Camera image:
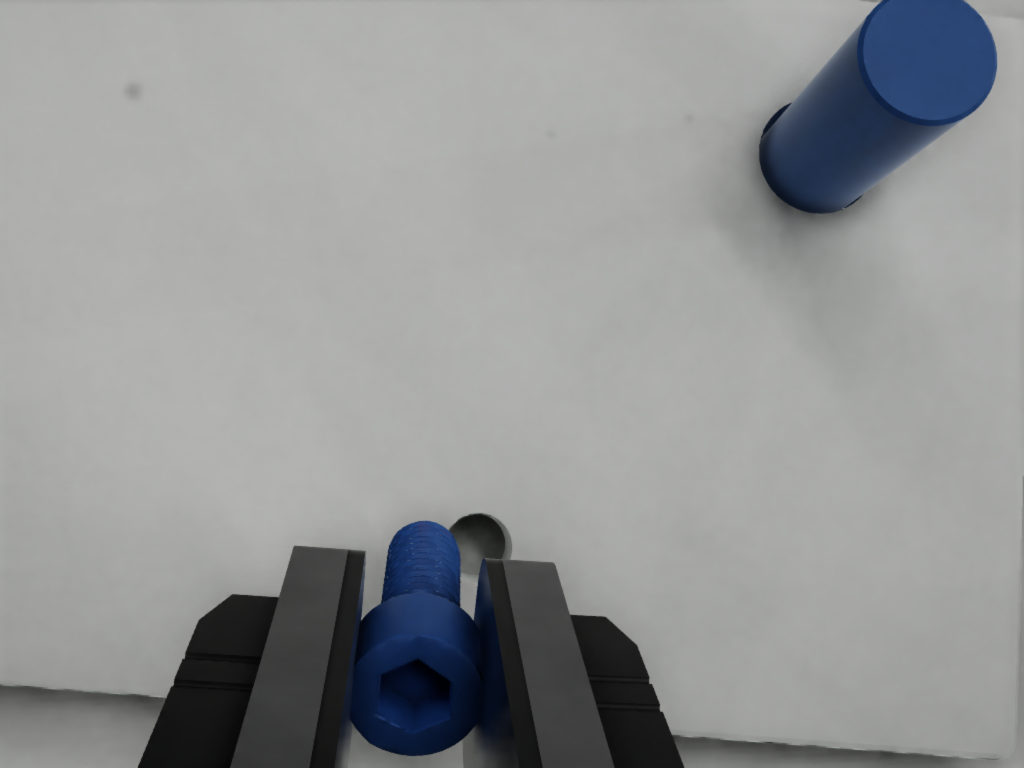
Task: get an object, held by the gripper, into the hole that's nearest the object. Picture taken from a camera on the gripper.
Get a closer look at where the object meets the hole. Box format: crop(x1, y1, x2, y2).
crop(180, 320, 570, 710)
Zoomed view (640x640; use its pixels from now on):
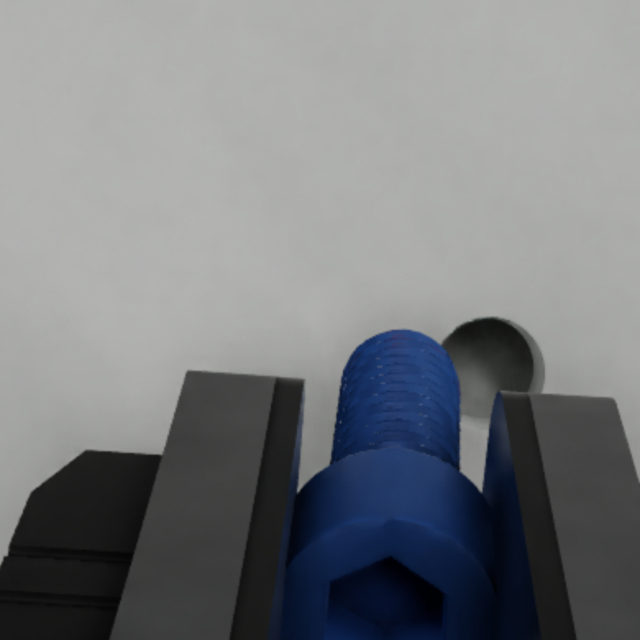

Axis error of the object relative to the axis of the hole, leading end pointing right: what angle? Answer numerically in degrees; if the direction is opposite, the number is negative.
+1

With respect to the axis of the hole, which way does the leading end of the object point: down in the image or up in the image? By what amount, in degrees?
Up, 25 deg

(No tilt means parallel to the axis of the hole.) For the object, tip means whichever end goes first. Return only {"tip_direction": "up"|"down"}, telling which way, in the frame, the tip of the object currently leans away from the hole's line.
{"tip_direction": "up"}

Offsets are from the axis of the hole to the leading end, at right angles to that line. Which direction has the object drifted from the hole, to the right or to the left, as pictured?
It has drifted to the left.

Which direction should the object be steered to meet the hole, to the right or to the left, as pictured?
It should be steered to the right.
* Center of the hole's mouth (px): [488, 373]
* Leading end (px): [400, 383]
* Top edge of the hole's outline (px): [488, 317]
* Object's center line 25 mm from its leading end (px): [387, 588]
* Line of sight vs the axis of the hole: 3 deg
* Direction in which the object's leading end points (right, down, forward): [-0.04, -0.31, 0.95]

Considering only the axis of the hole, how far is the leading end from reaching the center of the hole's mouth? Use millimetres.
Unclear when looking along the axis: about 20 to 36 mm. A look from the side would help.
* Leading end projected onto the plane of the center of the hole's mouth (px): [405, 371]
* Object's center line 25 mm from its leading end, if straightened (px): [394, 401]
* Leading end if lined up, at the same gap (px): [499, 385]
